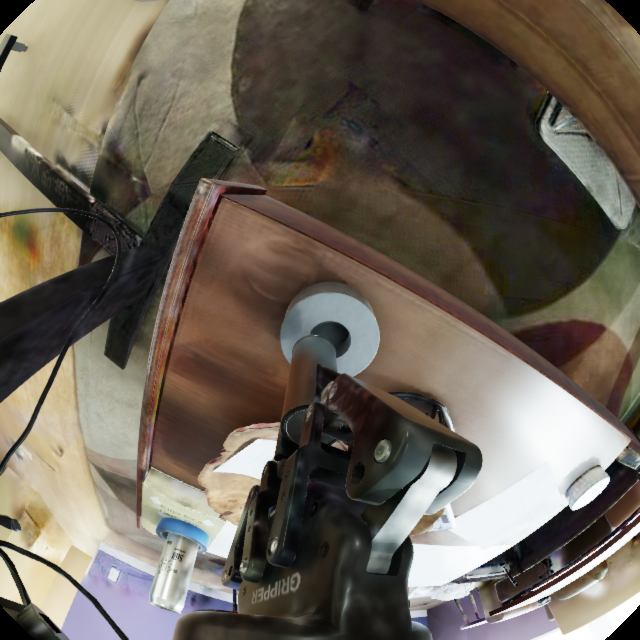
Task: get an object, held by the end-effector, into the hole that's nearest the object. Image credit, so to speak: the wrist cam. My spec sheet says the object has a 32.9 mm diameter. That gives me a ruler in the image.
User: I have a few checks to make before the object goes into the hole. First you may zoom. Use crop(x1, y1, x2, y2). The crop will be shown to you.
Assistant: crop(220, 280, 360, 420)
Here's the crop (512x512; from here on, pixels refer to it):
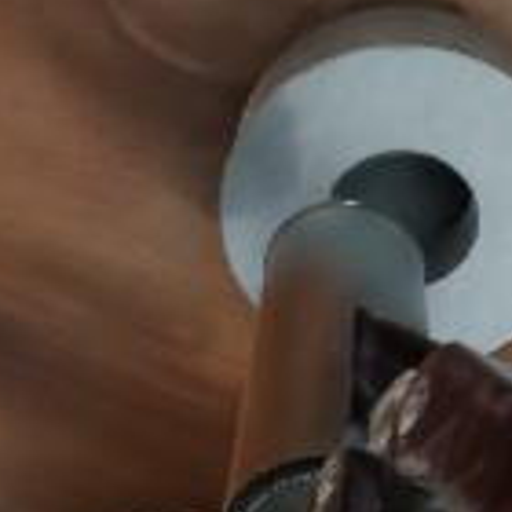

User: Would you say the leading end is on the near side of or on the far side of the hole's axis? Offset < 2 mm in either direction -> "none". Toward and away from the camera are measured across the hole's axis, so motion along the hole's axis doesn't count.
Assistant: Far side

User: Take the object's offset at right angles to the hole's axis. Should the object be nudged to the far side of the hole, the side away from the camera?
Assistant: No

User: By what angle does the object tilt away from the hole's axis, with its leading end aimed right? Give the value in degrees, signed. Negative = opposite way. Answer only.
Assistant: -2

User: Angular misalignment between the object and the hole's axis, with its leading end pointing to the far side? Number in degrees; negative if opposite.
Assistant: 1

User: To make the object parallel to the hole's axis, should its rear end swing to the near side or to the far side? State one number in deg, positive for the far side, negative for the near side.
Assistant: 1

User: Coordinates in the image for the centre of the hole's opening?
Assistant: (401,222)

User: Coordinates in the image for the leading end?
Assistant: (344,271)

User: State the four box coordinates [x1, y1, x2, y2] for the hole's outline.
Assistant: [323, 150, 479, 289]

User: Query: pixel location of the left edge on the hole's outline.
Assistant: (323,218)

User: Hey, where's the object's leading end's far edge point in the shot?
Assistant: (342,340)

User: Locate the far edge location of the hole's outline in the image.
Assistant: (397,289)

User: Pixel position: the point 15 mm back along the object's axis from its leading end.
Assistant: (343,309)

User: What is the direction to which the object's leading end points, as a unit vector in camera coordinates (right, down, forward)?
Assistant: [0.00, -0.38, 0.93]

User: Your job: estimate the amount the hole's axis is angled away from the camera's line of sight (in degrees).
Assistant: 27

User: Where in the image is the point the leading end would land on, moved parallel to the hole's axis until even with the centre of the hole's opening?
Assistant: (348,233)
